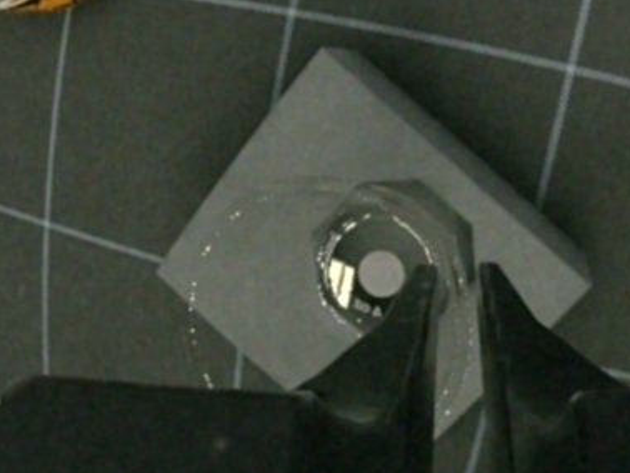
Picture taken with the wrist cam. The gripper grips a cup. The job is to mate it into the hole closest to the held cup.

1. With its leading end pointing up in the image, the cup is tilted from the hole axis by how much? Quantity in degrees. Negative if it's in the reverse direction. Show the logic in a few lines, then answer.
Leading end at (386, 270)
50 mm back along its center line: (344, 306)
If it were straight, that would be at (342, 330)
The difference has a component of 23.0 px up in the image
At about 3.95 px/mm, that's 23.0 / 3.95 = 5.8 mm
Its back end leans asin(5.8 / 50) = 7° that way, so its leading end points down in the image
Answer: -7

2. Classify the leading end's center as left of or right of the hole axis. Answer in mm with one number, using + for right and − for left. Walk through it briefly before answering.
Leading end at (386, 270), hole at (392, 261)
Gap along the axis ≈ 5.9 mm
Pushed straight in, it lands at (390, 264)
Its miss has a component of 2.5 px left
Scale that way ≈ 3.13 px/mm
Offset = 2.5 / 3.13 = 0.8 mm
Answer: -0.8

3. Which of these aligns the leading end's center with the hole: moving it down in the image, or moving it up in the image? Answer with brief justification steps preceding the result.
Leading end at (386, 270), hole at (392, 261)
Gap along the axis ≈ 5.9 mm
Pushed straight in, it lands at (390, 264)
Its miss has a component of 3.3 px down in the image
Scale that way ≈ 3.07 px/mm
Offset = 3.3 / 3.07 = 1.1 mm
Answer: up
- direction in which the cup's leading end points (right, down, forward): [0.07, -0.07, 0.99]
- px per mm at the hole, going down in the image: 3.1
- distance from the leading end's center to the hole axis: 1.3 mm
